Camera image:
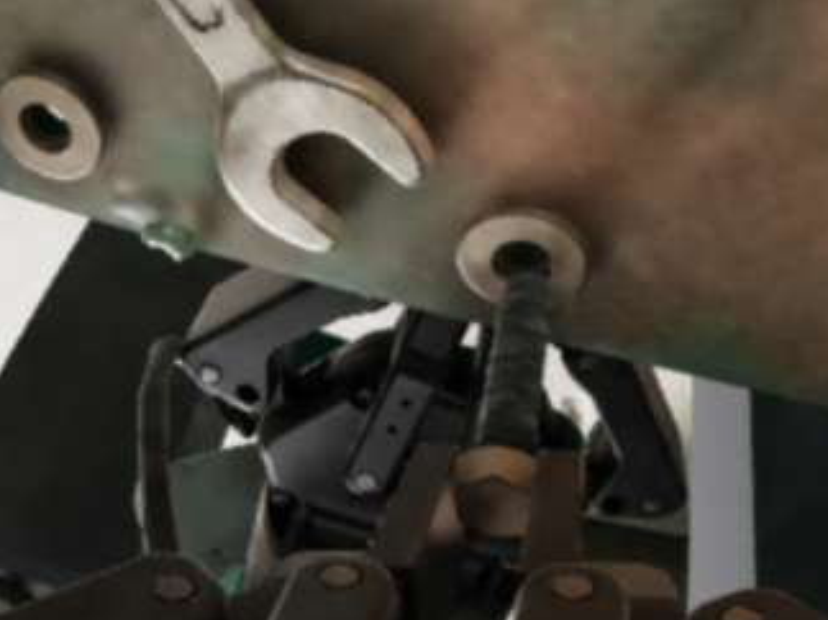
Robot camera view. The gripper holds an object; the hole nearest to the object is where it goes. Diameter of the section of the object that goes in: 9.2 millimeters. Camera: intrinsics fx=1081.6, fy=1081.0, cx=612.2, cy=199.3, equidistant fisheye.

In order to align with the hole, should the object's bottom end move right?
No
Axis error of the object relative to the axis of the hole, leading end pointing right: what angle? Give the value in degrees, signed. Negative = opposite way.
-1
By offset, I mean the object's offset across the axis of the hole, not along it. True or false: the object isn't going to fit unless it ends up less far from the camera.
True
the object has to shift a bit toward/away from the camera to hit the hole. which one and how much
toward, 2.7 mm
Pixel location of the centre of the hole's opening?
(522, 263)
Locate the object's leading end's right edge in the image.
(554, 291)
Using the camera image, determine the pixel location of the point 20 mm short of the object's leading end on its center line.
(515, 374)
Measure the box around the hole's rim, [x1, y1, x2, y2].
[491, 239, 554, 286]
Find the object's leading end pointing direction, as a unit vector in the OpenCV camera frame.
[0.05, -0.64, 0.77]
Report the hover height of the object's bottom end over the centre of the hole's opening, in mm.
2.8 mm
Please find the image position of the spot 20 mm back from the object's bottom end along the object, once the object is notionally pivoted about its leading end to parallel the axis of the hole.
(513, 372)
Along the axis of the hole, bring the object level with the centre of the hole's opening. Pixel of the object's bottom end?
(530, 276)
